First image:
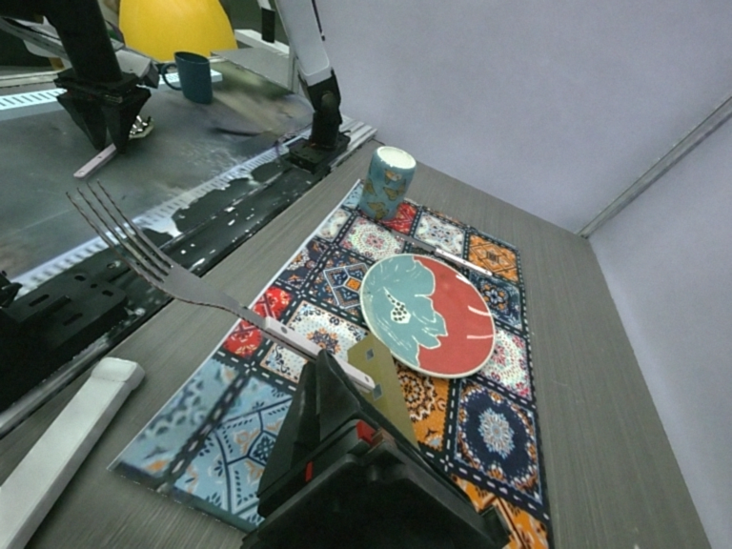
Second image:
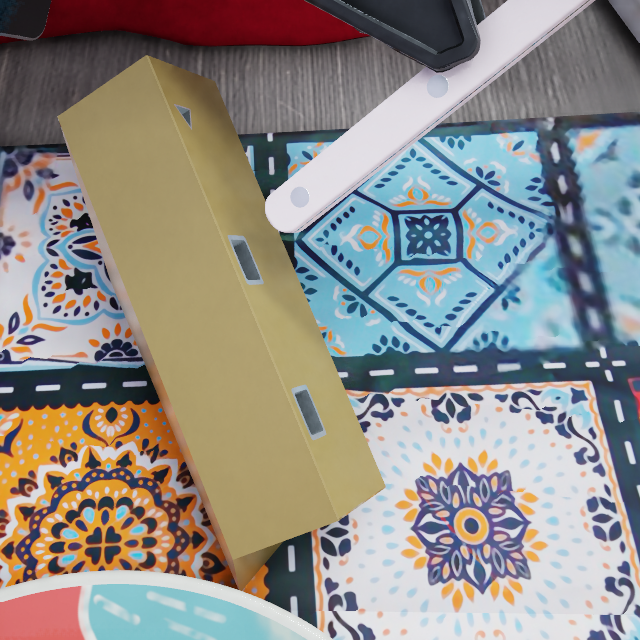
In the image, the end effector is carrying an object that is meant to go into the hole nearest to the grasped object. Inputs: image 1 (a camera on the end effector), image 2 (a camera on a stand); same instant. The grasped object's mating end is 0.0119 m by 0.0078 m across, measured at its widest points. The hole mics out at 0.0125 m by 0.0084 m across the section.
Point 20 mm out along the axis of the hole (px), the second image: [304, 228]

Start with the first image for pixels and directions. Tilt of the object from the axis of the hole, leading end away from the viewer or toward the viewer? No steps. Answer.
Away

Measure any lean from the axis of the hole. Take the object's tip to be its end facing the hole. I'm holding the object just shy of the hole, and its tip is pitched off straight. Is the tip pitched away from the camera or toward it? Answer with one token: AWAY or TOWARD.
AWAY

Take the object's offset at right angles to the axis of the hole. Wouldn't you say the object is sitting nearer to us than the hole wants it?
Yes
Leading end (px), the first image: [371, 386]
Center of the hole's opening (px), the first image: [377, 391]
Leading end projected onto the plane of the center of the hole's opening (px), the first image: [380, 393]
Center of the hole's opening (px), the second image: [245, 259]
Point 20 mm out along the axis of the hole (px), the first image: [363, 380]
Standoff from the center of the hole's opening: 14.1 mm

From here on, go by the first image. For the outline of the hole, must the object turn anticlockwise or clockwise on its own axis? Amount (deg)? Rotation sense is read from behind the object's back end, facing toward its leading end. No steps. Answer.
3 deg clockwise
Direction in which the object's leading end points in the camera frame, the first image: [0.59, 0.57, 0.57]
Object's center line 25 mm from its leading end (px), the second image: [344, 166]
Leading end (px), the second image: [274, 222]
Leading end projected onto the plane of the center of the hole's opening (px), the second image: [233, 244]
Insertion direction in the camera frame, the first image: [0.62, 0.65, 0.43]
